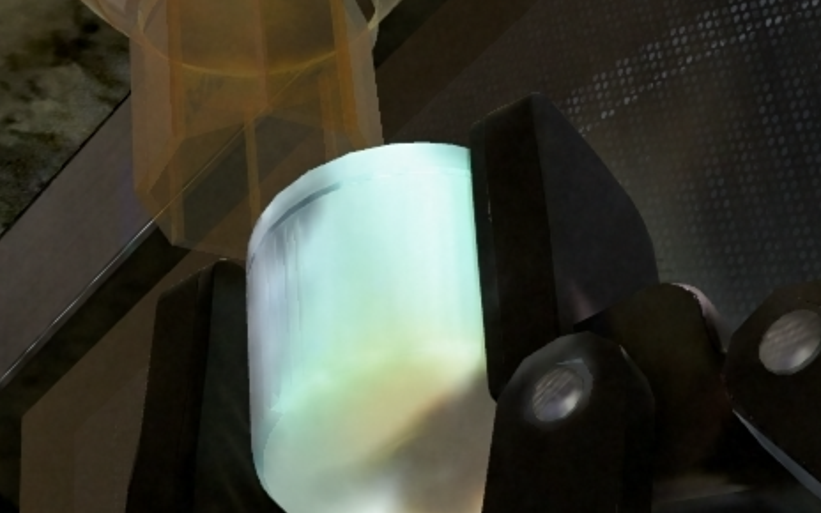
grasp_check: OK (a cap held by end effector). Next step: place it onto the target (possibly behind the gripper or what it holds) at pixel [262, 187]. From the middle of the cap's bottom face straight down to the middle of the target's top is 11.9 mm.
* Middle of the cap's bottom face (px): (405, 252)
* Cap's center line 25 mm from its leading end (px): (434, 465)
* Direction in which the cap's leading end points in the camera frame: [-0.13, -0.69, 0.71]
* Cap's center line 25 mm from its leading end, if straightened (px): (435, 480)
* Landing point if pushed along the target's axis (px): (392, 157)
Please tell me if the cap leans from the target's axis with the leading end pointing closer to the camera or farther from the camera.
Farther
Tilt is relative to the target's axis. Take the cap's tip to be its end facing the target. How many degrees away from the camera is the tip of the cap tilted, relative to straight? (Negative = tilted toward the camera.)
5°
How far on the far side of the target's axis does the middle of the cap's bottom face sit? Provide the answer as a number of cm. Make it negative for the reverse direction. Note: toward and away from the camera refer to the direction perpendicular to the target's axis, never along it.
-0.26
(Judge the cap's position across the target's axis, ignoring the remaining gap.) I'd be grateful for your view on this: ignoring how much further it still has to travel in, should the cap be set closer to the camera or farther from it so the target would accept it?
farther
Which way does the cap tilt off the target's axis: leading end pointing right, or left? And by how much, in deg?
0°
